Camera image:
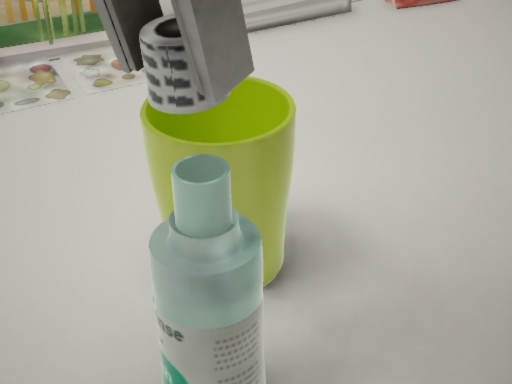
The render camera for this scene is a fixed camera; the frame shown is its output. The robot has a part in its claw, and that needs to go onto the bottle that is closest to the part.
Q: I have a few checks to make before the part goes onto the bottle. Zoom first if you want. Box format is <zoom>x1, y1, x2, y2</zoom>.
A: <zoom>100, 0, 340, 240</zoom>
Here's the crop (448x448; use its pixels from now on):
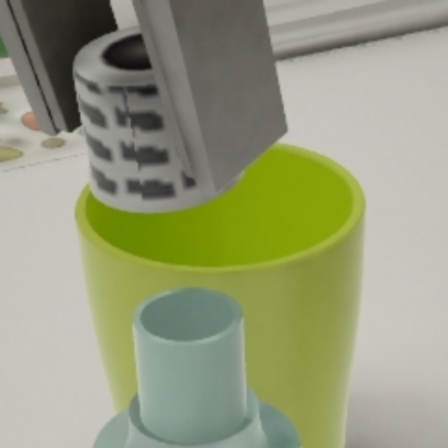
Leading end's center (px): (167, 173)
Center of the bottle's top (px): (187, 315)
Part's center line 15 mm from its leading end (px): (154, 95)
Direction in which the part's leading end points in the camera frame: [0.10, 0.81, 0.57]
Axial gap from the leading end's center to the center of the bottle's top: 25.7 mm
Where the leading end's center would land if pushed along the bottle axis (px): (175, 299)
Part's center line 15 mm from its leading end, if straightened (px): (161, 94)
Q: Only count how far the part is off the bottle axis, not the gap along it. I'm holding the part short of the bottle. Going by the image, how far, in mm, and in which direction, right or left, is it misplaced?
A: 1.9 mm, left
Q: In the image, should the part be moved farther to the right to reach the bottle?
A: Yes
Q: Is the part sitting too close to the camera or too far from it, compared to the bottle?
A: Too far
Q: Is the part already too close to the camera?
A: No
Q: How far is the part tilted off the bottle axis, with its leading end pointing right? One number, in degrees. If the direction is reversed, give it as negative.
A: 5
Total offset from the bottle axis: 6.3 mm
